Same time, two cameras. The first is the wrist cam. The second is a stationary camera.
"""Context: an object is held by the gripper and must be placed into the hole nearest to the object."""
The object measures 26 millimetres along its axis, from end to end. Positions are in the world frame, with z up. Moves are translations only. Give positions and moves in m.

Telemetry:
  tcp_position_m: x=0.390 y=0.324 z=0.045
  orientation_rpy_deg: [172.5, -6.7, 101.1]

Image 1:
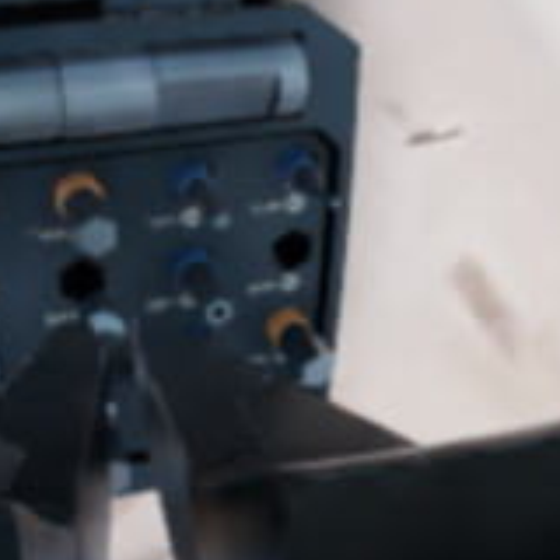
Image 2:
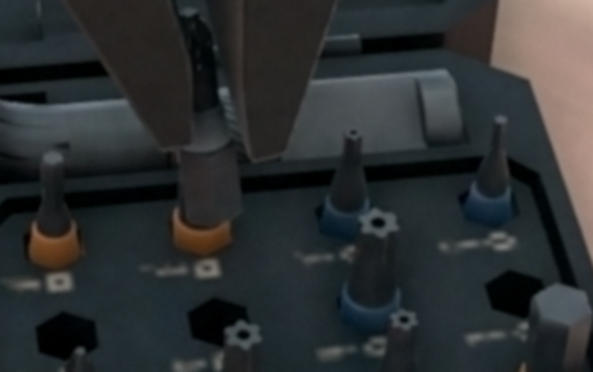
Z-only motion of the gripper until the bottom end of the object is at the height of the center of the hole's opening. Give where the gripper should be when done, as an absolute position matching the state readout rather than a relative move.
x=0.390 y=0.324 z=0.030
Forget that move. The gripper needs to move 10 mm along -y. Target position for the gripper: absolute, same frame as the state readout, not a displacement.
x=0.390 y=0.314 z=0.045
